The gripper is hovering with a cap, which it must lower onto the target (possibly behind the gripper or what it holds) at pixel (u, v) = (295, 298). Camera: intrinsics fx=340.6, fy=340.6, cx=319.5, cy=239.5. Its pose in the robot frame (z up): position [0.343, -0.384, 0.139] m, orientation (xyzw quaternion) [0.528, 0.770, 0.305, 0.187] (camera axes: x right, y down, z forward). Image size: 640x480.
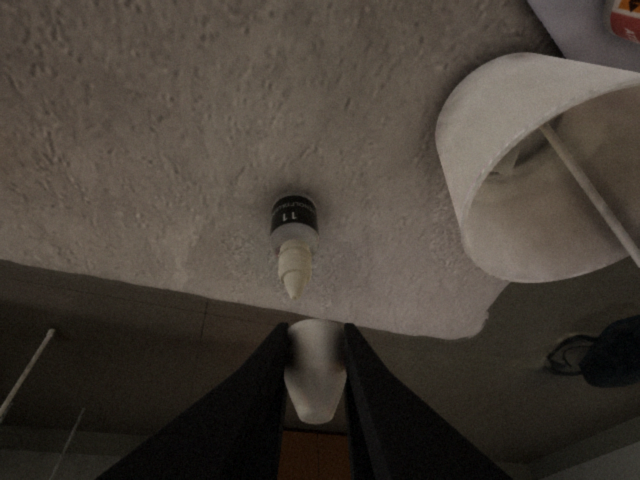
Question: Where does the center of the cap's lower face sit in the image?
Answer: (314, 335)
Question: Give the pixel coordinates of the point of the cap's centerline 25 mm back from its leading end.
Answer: (316, 416)
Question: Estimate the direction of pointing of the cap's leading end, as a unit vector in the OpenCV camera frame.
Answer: [-0.03, -0.67, 0.74]
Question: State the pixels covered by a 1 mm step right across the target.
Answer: 2.7
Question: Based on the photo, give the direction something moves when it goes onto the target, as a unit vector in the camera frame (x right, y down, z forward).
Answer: [-0.03, -0.67, 0.74]
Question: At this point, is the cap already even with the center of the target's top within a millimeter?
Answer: No
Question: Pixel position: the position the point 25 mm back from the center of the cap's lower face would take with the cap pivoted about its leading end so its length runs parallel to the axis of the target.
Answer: (316, 416)
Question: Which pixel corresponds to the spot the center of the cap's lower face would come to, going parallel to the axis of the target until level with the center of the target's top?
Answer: (313, 290)
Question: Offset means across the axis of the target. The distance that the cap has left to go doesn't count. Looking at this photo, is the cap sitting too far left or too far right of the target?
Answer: It's sitting too far right.
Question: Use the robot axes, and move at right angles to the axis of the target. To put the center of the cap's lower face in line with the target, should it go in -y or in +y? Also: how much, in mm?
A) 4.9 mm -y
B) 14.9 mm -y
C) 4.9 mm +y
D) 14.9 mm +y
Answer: A
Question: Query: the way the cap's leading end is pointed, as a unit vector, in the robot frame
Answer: [-0.01, 0.00, -1.00]
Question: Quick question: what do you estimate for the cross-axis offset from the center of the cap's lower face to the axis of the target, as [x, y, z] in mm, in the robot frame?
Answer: [6.2, -4.9, 0.0]
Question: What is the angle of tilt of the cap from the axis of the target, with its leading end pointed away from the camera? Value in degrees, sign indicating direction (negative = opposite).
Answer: -1
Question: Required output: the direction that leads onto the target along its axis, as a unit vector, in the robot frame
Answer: [0.00, 0.00, -1.00]
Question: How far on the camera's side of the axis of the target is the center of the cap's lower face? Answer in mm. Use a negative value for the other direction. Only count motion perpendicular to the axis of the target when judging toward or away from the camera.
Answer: 4.2
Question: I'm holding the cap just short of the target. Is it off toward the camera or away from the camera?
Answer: It's off toward the camera.
